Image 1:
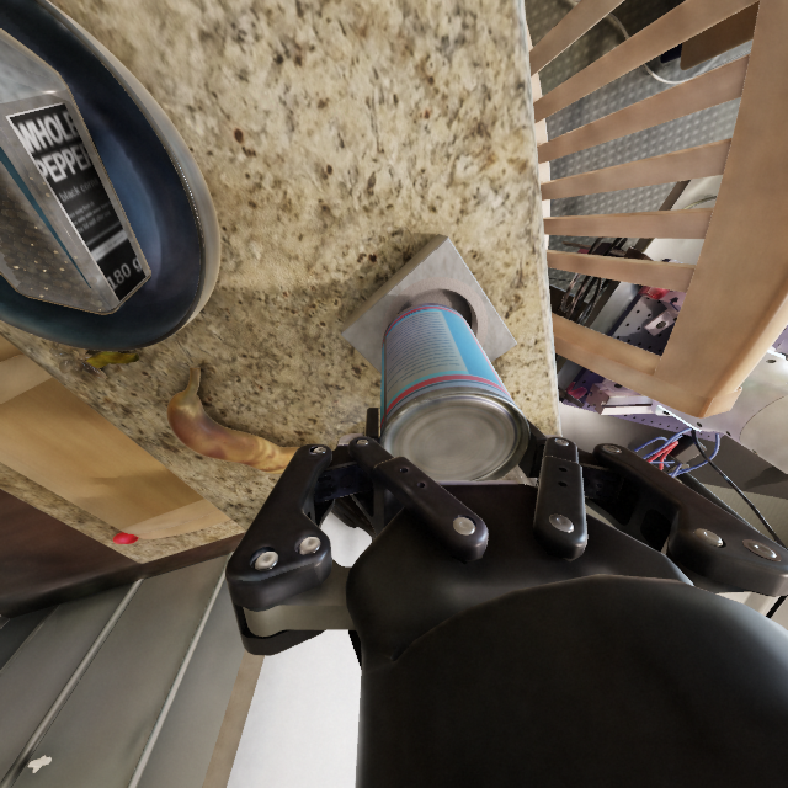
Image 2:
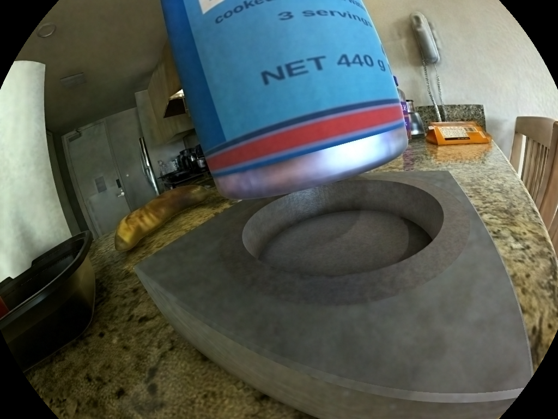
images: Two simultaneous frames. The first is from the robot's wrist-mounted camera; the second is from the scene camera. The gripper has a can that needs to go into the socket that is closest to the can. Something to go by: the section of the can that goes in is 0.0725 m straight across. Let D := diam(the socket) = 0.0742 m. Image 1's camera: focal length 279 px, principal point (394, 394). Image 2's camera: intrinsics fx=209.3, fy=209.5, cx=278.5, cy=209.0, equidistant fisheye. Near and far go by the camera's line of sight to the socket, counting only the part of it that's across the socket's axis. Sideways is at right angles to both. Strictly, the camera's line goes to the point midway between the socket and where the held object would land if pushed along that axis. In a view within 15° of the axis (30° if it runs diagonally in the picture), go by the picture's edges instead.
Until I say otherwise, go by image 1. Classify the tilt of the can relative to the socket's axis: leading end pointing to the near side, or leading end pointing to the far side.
Near side

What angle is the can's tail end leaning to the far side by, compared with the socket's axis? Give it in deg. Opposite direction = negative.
3.3

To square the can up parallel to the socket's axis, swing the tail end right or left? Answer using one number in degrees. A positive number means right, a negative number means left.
3.0

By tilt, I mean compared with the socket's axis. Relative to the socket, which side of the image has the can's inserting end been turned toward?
Right
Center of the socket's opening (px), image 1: (434, 333)
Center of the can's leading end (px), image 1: (426, 345)
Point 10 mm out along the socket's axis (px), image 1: (436, 337)
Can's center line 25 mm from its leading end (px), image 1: (430, 361)
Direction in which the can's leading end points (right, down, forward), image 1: [-0.03, -0.60, 0.80]
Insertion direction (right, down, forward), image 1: [-0.05, -0.54, 0.84]
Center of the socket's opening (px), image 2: (340, 208)
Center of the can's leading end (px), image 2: (312, 162)
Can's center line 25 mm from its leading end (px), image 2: (292, 99)
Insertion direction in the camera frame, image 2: [0.22, 0.91, 0.34]
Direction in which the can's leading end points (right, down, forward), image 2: [0.30, 0.90, 0.33]
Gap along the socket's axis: 17.4 mm
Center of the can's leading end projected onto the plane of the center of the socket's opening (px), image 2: (319, 204)
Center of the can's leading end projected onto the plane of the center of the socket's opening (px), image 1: (423, 337)
